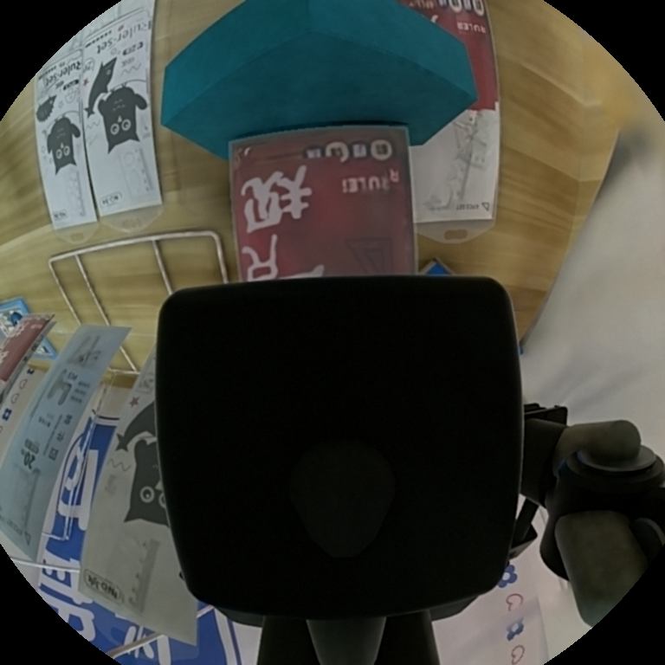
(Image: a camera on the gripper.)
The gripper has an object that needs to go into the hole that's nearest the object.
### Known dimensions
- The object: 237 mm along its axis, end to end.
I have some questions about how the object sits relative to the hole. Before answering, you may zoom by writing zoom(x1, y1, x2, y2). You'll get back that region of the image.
zoom(130, 40, 490, 400)
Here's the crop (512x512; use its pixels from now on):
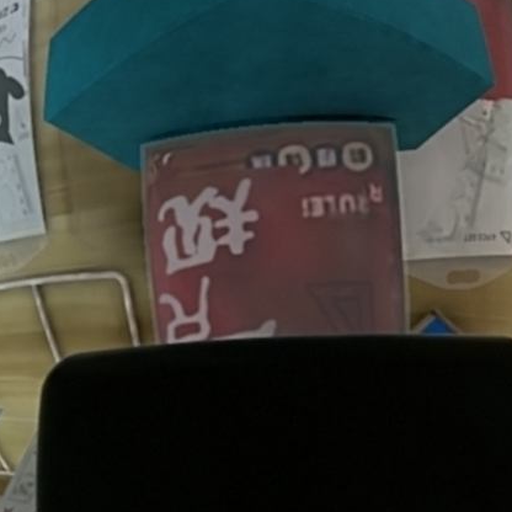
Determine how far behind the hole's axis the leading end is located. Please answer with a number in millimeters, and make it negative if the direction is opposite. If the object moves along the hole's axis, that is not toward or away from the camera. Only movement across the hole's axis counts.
-0.3
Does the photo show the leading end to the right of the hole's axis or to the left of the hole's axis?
left
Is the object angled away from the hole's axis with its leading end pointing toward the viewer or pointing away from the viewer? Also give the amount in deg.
away, 3°
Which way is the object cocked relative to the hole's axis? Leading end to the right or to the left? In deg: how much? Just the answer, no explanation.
0°
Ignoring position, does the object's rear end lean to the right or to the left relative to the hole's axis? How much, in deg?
0°
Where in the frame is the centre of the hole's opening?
(270, 119)
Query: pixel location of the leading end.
(266, 123)
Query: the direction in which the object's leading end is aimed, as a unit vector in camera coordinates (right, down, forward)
[-0.08, -0.95, -0.31]
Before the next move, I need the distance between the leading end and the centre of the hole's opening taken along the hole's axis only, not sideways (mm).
1.6 mm
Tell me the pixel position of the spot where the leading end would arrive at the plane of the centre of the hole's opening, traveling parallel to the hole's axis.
(265, 119)
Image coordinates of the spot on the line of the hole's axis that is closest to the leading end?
(271, 123)
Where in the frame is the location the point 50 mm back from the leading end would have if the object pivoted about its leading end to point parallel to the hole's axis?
(276, 269)
